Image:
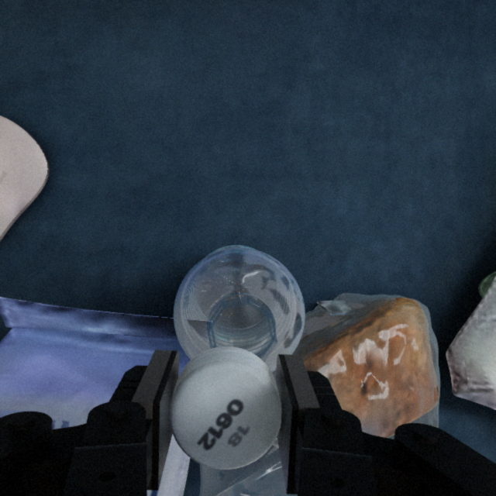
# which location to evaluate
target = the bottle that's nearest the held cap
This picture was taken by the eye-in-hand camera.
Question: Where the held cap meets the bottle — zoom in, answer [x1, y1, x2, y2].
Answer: [40, 226, 310, 496]
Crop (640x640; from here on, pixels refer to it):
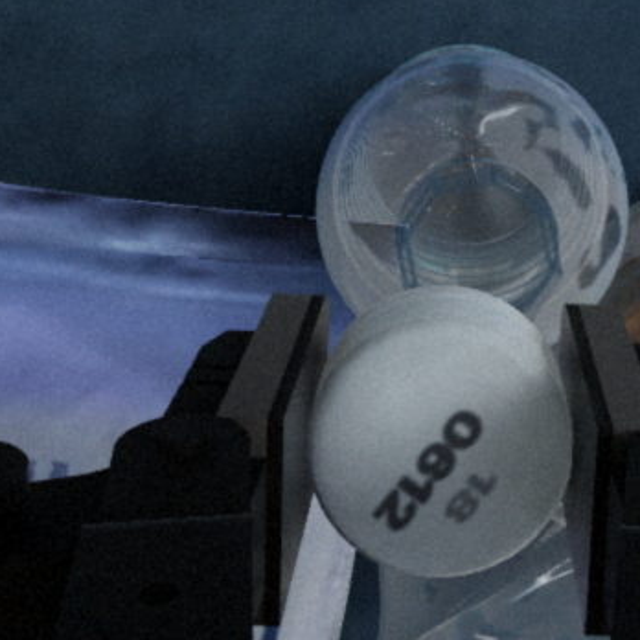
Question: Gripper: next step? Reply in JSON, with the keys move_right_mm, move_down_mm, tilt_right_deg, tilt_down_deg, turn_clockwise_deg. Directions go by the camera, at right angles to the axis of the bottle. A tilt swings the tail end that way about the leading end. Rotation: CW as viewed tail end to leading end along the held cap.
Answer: {"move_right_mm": 5.5, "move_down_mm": -12.6, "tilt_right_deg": 0, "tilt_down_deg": -3, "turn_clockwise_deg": 0}
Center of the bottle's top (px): (479, 258)
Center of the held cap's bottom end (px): (441, 400)
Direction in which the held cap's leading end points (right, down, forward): [-0.03, -0.08, 1.00]
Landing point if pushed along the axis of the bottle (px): (442, 344)
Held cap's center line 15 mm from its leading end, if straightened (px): (441, 442)
